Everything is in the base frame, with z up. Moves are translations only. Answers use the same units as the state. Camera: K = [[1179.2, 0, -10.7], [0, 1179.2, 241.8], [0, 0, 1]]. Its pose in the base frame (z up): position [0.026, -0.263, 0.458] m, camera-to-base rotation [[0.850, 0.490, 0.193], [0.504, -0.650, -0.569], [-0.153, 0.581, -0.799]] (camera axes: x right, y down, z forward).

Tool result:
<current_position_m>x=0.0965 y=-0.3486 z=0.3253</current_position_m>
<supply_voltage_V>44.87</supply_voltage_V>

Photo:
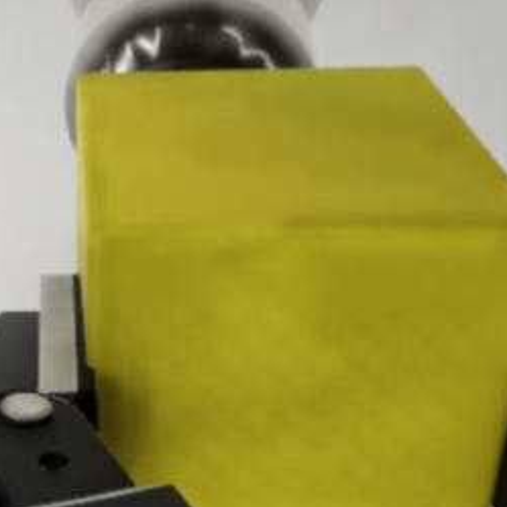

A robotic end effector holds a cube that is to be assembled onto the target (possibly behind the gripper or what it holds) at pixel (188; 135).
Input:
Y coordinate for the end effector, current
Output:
-0.3486 m
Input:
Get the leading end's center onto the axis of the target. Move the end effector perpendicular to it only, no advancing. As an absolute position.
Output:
x=0.0875 y=-0.3494 z=0.3253
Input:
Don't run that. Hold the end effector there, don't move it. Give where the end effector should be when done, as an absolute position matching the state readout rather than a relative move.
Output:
x=0.0965 y=-0.3486 z=0.3253
